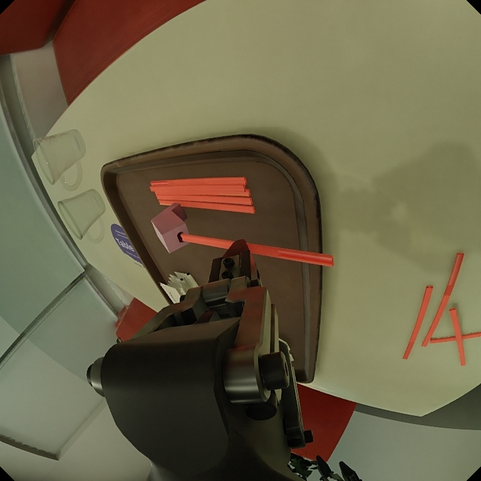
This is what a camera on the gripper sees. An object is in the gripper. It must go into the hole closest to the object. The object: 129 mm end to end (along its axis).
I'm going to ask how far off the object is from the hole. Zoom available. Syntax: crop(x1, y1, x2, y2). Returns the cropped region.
crop(140, 190, 240, 290)
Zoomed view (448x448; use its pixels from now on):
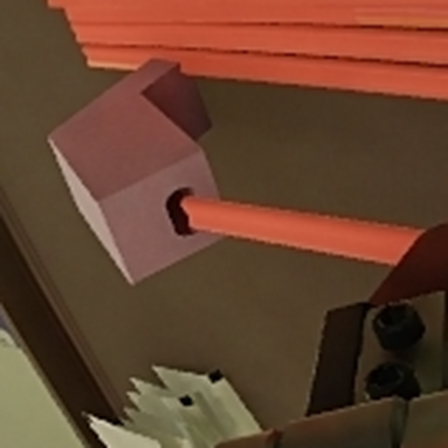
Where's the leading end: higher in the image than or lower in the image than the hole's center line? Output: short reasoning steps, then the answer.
Leading end at (191, 212), hole at (186, 211)
Gap along the axis ≈ 5.5 mm
Pushed straight in, it lands at (181, 202)
Its miss has a component of 10.7 px up in the image
Scale that way ≈ 4.58 px/mm
Offset = 10.7 / 4.58 = 2.3 mm
Answer: Higher
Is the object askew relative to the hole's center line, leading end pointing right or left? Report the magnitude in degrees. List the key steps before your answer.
Leading end at (191, 212)
50 mm back along its center line: (369, 241)
If it were straight, that would be at (304, 330)
The difference has a component of 80.8 px right
At about 5.97 px/mm, that's 80.8 / 5.97 = 13.5 mm
Its back end leans asin(13.5 / 50) = 16° that way, so its leading end points left
Answer: Left, 16 deg
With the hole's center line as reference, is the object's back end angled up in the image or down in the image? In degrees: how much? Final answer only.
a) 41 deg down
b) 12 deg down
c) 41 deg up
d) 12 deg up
d
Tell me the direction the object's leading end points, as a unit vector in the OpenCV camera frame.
[-0.74, -0.10, 0.66]
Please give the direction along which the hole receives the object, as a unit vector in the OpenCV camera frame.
[-0.55, -0.37, 0.75]
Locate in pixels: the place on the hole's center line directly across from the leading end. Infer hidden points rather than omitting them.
(195, 222)
